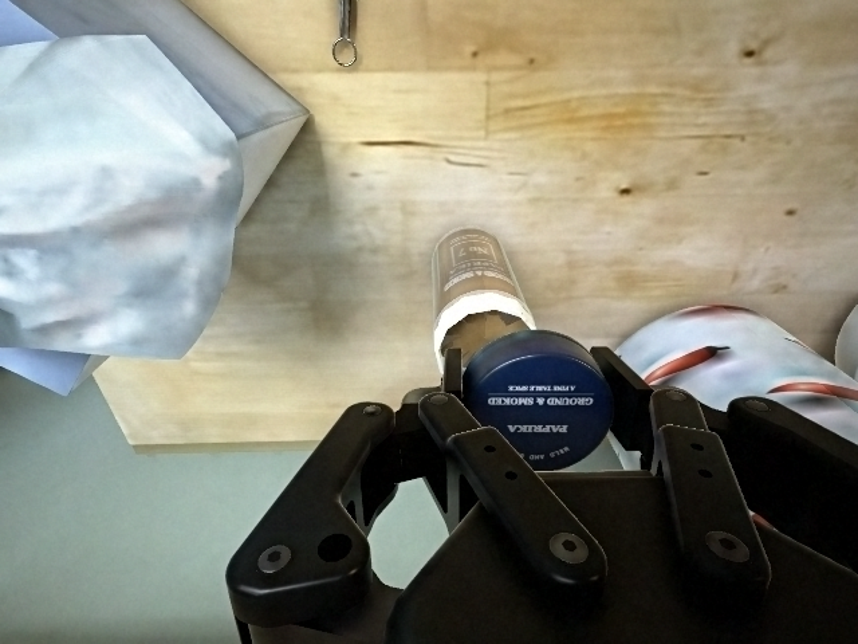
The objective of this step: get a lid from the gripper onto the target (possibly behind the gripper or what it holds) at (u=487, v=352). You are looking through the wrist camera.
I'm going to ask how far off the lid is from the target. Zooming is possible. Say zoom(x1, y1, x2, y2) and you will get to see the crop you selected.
zoom(380, 210, 670, 500)
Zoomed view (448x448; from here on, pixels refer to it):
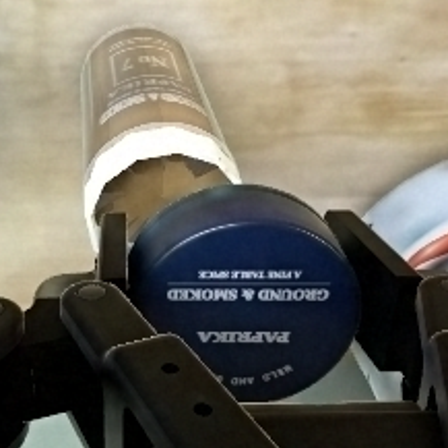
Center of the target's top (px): [167, 219]
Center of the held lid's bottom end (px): [231, 280]
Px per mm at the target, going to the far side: 2.9
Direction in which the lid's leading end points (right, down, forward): [0.03, -0.42, 0.91]
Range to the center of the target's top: 18.6 cm
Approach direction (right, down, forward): [-0.02, -0.51, 0.86]
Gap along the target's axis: 29.0 mm
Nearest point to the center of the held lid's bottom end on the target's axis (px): [183, 288]
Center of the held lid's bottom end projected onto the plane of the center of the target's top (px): [208, 212]
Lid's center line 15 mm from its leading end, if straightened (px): [246, 324]
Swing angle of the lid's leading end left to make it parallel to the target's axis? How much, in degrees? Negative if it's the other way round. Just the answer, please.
1
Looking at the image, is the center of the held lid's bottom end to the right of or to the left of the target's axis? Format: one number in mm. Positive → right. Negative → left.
11.6
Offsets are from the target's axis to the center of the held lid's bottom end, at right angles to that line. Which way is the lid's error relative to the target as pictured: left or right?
Right
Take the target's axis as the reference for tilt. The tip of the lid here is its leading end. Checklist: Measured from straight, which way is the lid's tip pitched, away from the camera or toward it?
The tip is pitched 7° away from the camera.
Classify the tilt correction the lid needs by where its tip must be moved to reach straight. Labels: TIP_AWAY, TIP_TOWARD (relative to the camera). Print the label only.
TIP_TOWARD
